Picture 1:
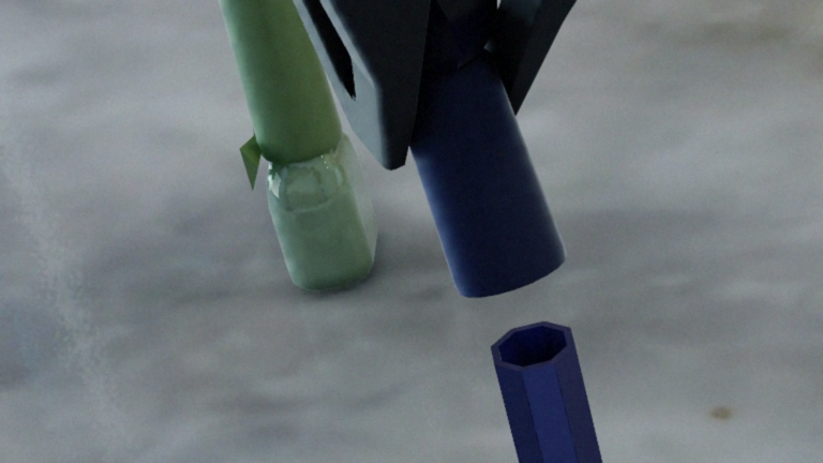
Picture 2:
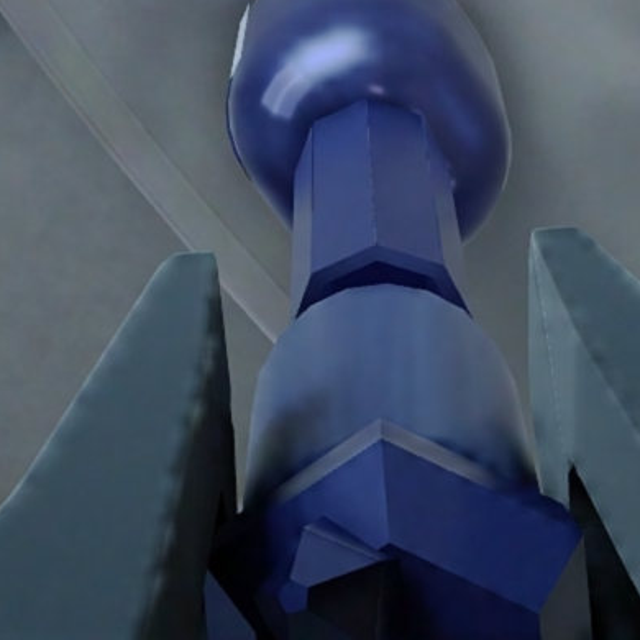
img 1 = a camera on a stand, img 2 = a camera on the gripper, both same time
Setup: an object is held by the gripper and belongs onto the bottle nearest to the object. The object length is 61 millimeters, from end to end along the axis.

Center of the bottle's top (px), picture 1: [532, 345]
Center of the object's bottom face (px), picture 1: [512, 273]
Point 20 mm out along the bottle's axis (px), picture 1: [507, 252]
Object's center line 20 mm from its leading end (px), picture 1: [475, 170]
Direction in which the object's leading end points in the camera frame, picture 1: [0.33, 0.91, 0.26]
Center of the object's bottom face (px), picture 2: [385, 412]
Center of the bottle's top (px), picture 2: [381, 329]
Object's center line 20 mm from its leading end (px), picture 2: [389, 488]
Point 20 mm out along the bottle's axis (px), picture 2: [386, 448]
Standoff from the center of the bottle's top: 15.4 mm
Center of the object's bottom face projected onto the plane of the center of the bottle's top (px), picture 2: [381, 323]
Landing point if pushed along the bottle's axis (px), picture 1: [530, 344]
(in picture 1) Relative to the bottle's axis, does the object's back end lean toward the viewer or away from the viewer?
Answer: Away
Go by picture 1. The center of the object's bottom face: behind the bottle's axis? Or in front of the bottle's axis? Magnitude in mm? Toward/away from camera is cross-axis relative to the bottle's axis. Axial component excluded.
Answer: 0.5 mm behind
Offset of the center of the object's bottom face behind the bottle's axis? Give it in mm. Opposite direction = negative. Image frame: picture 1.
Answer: 0.5
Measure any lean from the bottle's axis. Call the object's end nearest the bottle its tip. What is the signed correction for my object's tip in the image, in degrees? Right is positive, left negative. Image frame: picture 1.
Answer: -5°
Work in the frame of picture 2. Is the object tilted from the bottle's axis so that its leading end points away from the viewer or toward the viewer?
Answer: Away
